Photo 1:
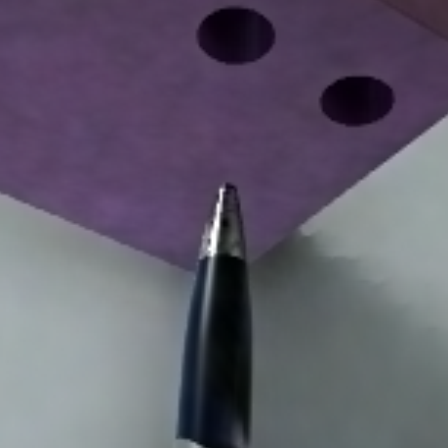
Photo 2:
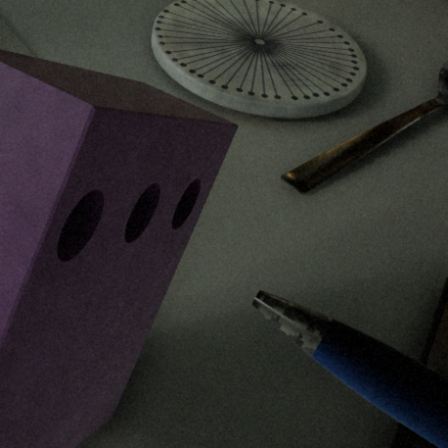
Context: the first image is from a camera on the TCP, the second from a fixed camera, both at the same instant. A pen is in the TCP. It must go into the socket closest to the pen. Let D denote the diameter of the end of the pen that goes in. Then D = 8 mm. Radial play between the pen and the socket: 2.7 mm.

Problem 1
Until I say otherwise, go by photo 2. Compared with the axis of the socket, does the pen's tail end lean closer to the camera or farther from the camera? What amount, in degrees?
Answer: Farther, 4°
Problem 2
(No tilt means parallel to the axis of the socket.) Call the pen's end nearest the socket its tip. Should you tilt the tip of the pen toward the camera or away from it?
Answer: away
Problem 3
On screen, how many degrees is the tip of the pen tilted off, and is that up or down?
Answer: 4°, up
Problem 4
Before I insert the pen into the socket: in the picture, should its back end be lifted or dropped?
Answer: Lifted
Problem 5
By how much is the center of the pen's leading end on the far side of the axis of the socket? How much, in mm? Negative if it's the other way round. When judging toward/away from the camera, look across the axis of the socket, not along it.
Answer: 4.5
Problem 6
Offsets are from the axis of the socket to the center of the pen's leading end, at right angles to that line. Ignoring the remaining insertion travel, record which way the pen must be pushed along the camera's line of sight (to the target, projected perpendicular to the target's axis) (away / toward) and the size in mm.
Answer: Toward, 4.5 mm
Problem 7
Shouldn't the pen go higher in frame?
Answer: Yes
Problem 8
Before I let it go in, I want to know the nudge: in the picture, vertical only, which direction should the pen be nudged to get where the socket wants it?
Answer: Up
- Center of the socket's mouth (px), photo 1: (235, 36)
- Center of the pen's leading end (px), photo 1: (227, 189)
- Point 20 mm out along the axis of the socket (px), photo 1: (231, 130)
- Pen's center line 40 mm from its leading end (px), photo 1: (214, 414)
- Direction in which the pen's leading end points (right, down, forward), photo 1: [0.06, -0.94, 0.33]
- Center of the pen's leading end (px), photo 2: (256, 297)
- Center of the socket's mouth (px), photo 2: (142, 213)
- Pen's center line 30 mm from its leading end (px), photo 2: (397, 384)
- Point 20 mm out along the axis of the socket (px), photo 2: (230, 258)
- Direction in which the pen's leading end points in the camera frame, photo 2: [-0.83, -0.49, 0.26]
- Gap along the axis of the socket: 27.0 mm
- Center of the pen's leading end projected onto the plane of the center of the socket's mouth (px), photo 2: (139, 235)
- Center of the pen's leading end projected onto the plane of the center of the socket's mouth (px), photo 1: (233, 62)
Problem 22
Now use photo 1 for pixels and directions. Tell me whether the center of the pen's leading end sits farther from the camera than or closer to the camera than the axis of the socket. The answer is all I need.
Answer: Farther
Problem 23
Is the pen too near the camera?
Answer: No
